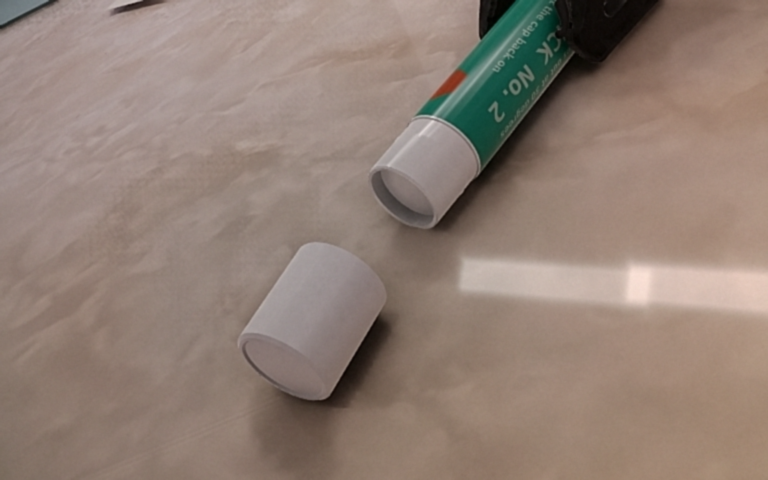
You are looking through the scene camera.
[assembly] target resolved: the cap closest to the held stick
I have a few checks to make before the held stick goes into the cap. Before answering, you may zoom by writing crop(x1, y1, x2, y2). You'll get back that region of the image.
crop(240, 0, 670, 430)
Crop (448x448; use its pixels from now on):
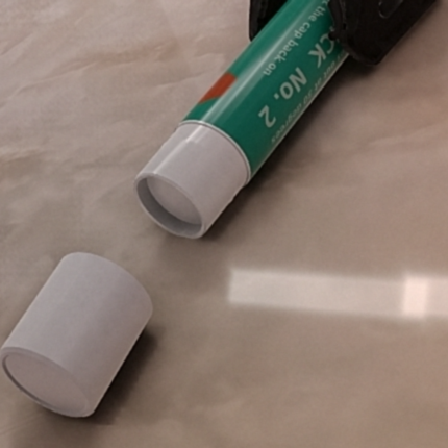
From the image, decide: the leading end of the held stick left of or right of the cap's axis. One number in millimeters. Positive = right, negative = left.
1.7
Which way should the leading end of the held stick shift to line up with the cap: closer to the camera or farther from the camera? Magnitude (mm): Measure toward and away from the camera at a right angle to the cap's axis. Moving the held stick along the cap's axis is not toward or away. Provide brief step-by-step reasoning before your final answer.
Leading end at (168, 207), cap at (105, 289)
Gap along the axis ≈ 23.8 mm
Pushed straight in, it lands at (112, 295)
Its miss has a component of 1.1 px farther from the camera
Scale that way ≈ 2.66 px/mm
Offset = 1.1 / 2.66 = 0.4 mm
Answer: 0.4 mm closer
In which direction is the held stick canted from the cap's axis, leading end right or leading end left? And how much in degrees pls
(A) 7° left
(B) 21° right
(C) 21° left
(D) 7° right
A
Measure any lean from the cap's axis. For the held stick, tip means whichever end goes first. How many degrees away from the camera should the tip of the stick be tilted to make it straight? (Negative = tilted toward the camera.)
-8°
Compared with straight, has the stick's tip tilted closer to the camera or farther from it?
Farther from the camera.
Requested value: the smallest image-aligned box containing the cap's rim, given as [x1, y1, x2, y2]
[62, 255, 150, 321]
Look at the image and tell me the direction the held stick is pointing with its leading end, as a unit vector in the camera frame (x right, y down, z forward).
[-0.57, 0.70, -0.43]
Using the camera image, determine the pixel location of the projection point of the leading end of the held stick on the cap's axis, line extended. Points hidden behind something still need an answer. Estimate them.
(161, 201)
